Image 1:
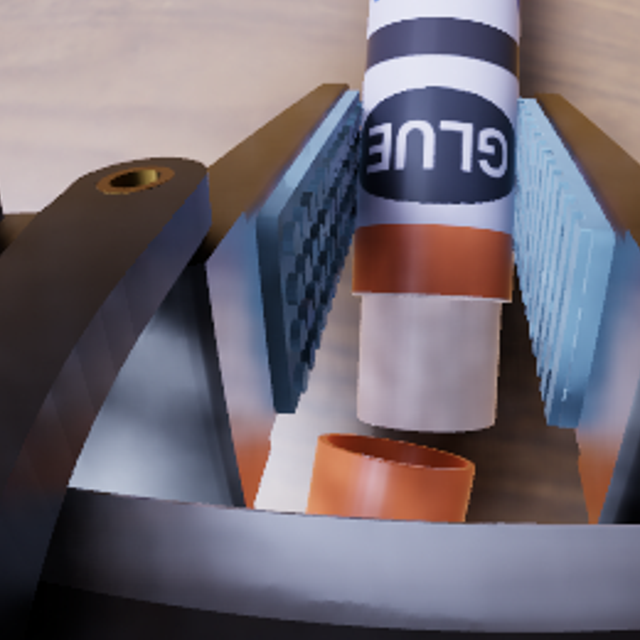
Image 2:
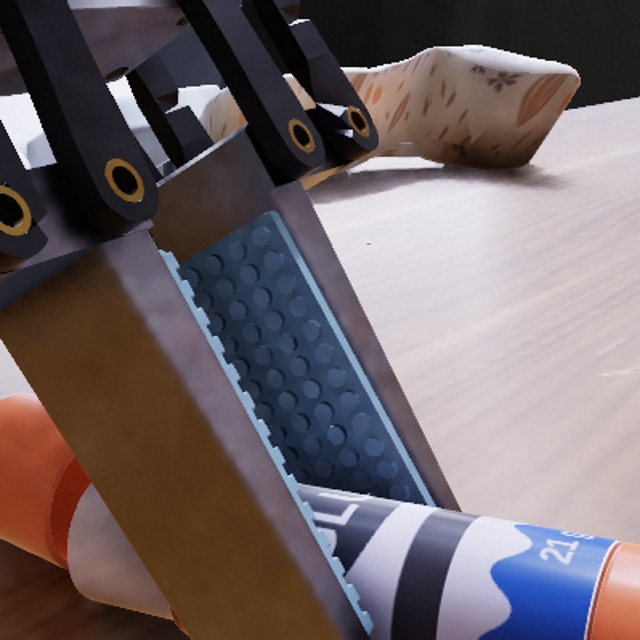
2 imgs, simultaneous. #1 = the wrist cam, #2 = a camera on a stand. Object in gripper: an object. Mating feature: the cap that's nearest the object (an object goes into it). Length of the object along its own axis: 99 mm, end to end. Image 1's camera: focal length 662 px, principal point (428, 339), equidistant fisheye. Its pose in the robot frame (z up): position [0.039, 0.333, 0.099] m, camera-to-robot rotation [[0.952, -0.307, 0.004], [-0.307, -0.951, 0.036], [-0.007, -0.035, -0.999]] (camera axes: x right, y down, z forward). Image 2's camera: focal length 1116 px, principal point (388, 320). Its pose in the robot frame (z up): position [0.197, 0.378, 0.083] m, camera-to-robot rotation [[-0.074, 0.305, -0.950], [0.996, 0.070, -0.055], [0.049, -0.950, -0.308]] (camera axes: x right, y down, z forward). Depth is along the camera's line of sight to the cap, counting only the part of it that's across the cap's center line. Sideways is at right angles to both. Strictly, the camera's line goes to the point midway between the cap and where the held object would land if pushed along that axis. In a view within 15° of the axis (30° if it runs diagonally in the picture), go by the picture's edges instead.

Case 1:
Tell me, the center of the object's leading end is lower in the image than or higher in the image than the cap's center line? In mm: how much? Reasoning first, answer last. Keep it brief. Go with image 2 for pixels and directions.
Leading end at (113, 531), cap at (104, 499)
Gap along the axis ≈ 5.8 mm
Pushed straight in, it lands at (88, 521)
Its miss has a component of 26.5 px down in the image
Scale that way ≈ 6.08 px/mm
Offset = 26.5 / 6.08 = 4.4 mm
So: Lower, 4.4 mm

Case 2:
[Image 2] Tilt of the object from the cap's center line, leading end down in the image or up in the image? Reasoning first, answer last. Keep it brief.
Leading end at (113, 531)
50 mm back along its center line: (386, 589)
If it were straight, that would be at (362, 636)
The difference has a component of 52.5 px up in the image
At about 7.05 px/mm, that's 52.5 / 7.05 = 7.4 mm
Its rear end leans asin(7.4 / 50) = 9° that way, so its leading end points down in the image
So: Down

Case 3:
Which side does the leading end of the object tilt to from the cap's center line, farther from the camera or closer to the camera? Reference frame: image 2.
Closer
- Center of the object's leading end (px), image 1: (426, 419)
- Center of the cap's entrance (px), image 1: (396, 450)
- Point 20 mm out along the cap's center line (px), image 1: (419, 329)
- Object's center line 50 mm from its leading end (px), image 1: (439, 120)
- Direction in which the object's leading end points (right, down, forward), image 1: [-0.05, 1.00, 0.05]
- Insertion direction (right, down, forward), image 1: [-0.19, 0.98, -0.03]
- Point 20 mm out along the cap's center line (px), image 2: (192, 534)
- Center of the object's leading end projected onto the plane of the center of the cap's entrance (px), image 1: (419, 452)

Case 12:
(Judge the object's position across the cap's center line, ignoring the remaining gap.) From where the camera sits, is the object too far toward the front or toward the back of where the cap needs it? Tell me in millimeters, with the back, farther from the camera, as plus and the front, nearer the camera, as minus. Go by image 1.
+2.6 mm
